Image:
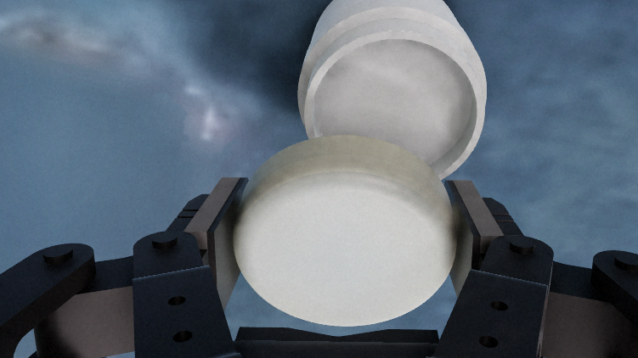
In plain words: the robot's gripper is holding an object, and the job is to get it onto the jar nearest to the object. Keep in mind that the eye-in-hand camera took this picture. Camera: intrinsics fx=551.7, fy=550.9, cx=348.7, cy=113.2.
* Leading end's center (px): [345, 221]
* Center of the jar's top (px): [394, 117]
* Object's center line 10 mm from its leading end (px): [344, 249]
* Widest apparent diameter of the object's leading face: 212 px
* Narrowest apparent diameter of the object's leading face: 158 px
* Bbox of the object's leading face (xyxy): [239, 134, 451, 292]
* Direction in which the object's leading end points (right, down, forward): [0.01, -0.53, 0.85]
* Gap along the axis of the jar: 3.4 mm
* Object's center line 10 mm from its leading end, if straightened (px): [344, 246]
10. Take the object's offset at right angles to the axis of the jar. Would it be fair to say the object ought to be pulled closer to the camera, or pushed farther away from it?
pulled
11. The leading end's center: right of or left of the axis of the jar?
Left
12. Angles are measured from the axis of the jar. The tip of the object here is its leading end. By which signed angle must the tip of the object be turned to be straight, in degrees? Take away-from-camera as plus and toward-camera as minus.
+6°
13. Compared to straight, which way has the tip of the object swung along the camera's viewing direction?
Toward the camera
